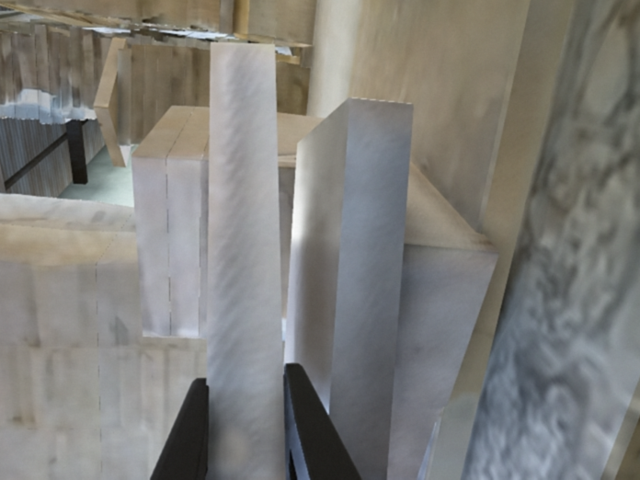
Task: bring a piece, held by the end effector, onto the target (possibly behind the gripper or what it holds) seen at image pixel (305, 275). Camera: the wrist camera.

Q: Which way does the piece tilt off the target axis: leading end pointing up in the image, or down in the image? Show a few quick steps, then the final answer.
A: Leading end at (266, 274)
10 mm back along its center line: (234, 275)
If it were straight, that would be at (234, 273)
The difference has a component of 2.2 px down in the image
At about 3.24 px/mm, that's 2.2 / 3.24 = 0.7 mm
Its tail end leans asin(0.7 / 10) = 4° that way, so its leading end points up in the image
Answer: Up
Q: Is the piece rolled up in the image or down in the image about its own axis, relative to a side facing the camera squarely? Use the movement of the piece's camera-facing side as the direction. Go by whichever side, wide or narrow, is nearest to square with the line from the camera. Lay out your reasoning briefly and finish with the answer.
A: Across its leading end, its midline runs from (263, 125) to (269, 450)
Square to the camera, that would run from (264, 119) to (268, 444)
So it's rolled about 6° up in the image
Answer: Up
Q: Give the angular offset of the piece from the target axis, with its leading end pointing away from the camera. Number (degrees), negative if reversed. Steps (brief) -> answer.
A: If it were straight, the piece would be seen about 87° from end-on
It's seen about 87° from end-on
Its tail end leans 87 - 87 = 0°
Answer: 0
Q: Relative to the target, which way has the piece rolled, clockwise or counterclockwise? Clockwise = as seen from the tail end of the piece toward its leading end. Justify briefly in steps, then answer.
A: Across its leading end, its midline runs from (263, 125) to (269, 450)
Matched to the target, that would run from (266, 112) to (266, 433)
So it's rolled about 15° counterclockwise
Answer: Counterclockwise
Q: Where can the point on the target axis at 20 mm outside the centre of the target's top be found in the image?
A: (245, 272)
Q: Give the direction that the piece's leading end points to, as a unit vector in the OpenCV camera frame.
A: [0.99, 0.00, 0.13]
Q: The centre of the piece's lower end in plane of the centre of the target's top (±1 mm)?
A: No
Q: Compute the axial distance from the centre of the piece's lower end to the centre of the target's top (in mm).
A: 13.5 mm
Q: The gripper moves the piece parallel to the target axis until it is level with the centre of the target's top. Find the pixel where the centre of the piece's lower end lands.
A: (308, 276)
